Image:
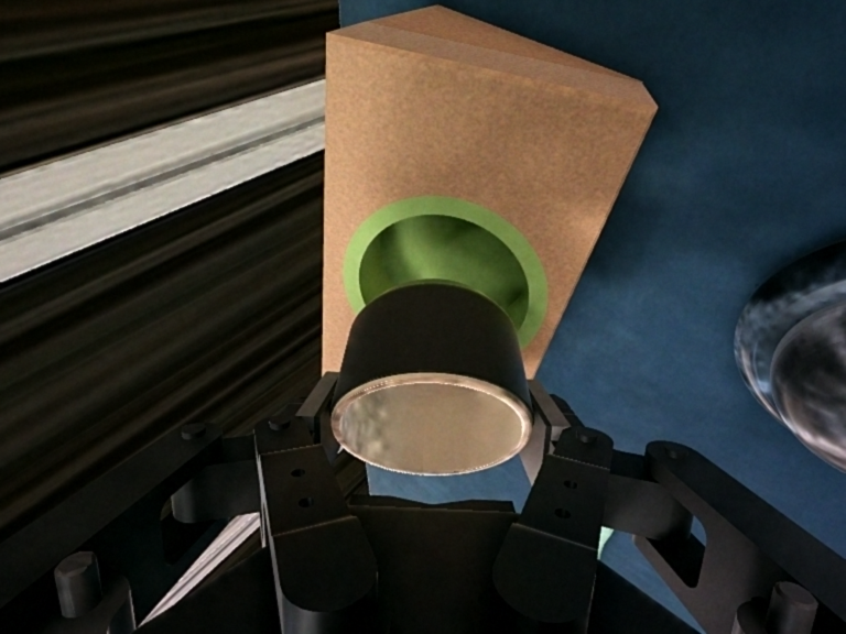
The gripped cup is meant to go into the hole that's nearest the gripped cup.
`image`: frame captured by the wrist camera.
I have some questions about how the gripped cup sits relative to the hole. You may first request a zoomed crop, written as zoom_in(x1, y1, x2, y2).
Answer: zoom_in(300, 130, 700, 530)
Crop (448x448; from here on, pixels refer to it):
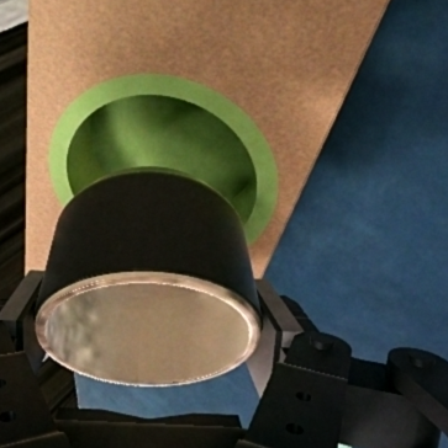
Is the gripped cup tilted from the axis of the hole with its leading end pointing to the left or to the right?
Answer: left
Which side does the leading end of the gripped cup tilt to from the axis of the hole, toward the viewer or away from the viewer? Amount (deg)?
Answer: 6.5 degrees toward
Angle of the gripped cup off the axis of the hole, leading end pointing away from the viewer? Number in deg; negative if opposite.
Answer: -6.5
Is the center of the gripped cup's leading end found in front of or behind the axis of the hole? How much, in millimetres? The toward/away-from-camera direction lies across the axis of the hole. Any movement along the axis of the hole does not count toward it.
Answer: 8.8 mm behind
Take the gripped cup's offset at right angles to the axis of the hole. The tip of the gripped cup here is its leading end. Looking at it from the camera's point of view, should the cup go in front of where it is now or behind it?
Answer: front
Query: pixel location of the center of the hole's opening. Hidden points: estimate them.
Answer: [158, 184]
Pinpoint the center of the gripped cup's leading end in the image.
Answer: [149, 220]
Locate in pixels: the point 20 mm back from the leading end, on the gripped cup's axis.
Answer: [148, 272]
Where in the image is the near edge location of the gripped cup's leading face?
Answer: [172, 165]
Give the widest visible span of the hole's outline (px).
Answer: 195
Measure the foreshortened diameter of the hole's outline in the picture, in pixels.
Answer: 156
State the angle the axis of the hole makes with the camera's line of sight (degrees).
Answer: 36.7
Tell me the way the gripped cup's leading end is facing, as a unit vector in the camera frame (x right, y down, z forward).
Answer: [0.03, -0.74, 0.67]
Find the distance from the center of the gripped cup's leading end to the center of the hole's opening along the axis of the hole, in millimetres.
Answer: 7.5
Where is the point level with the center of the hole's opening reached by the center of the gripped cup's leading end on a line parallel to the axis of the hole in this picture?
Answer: [154, 206]
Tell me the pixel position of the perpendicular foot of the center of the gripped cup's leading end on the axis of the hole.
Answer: [152, 198]
